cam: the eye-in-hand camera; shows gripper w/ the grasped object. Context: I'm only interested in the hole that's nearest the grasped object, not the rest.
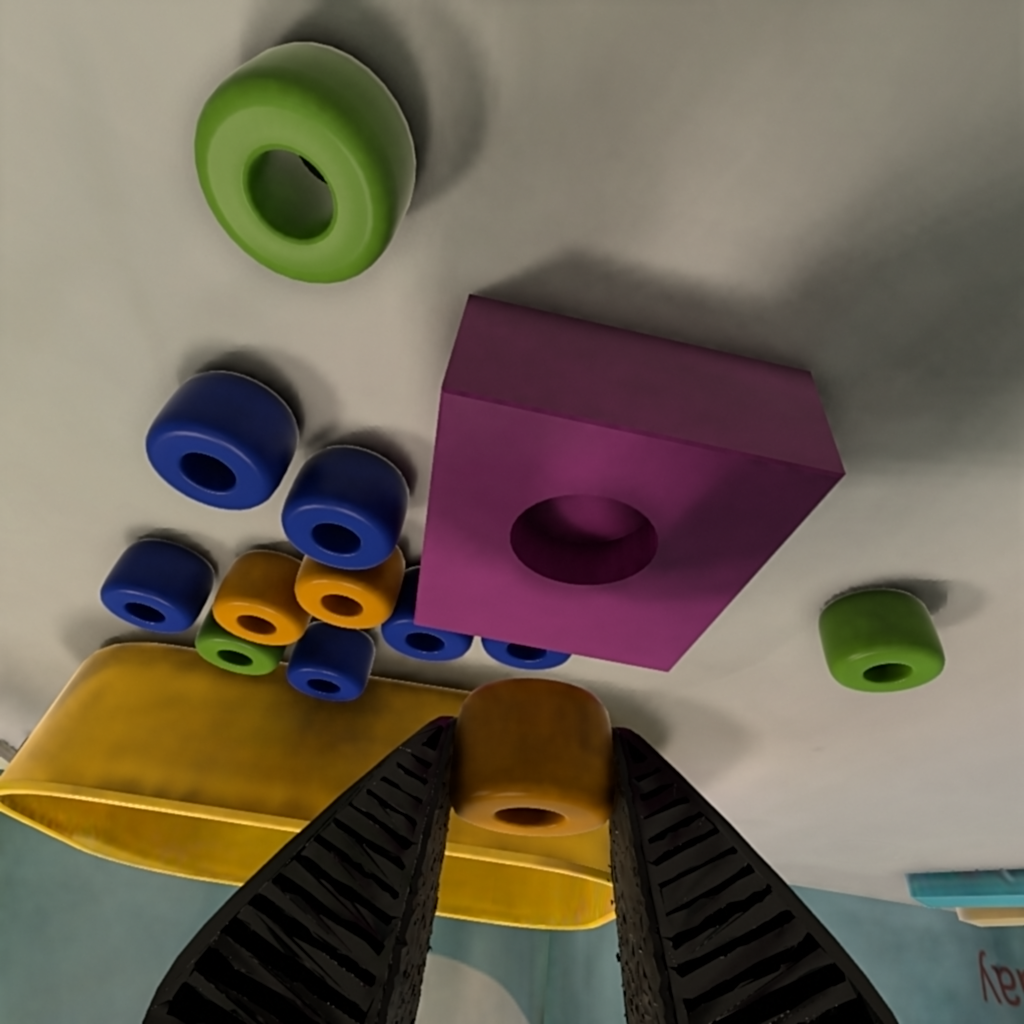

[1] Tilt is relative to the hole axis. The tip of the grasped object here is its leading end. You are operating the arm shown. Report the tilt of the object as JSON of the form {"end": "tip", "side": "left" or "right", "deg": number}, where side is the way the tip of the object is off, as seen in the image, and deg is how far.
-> {"end": "tip", "side": "left", "deg": 3}
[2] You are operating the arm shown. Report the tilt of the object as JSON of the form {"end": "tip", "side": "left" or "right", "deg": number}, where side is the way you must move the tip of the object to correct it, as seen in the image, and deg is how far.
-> {"end": "tip", "side": "right", "deg": 3}
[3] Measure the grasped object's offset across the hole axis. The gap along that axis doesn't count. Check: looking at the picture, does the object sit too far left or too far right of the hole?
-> Too far left
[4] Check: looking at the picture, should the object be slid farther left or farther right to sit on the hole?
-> Farther right
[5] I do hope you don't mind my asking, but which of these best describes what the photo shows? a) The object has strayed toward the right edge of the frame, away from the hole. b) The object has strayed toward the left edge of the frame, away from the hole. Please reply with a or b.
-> b
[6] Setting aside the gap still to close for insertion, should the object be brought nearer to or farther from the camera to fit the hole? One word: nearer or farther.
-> nearer
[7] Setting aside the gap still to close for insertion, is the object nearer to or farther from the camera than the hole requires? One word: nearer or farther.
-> farther
